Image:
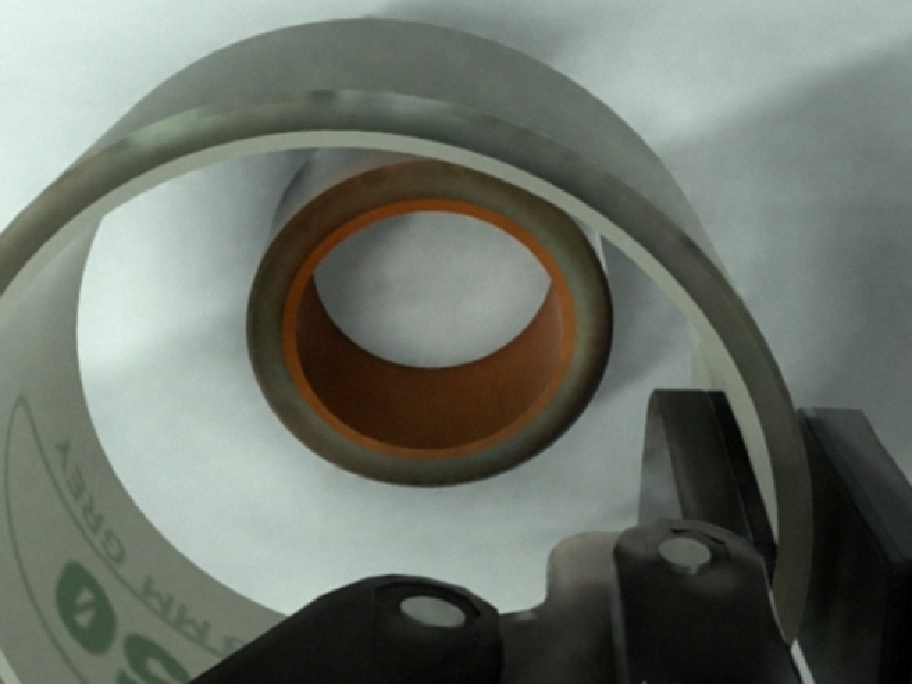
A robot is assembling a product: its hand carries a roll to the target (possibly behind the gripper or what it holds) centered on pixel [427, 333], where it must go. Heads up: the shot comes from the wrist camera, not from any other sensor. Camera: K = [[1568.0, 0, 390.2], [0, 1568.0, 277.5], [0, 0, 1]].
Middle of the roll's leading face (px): [382, 364]
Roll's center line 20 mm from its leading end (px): [373, 425]
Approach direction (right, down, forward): [0.05, -0.40, 0.91]
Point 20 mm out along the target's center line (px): [423, 406]
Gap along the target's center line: 9.5 mm
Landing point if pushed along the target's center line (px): [386, 331]
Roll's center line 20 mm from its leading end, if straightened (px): [373, 444]
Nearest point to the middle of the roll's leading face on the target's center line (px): [425, 366]

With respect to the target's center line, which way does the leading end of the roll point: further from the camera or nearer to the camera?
Further

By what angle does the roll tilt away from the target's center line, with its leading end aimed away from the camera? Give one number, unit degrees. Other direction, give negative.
+7
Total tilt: 7°
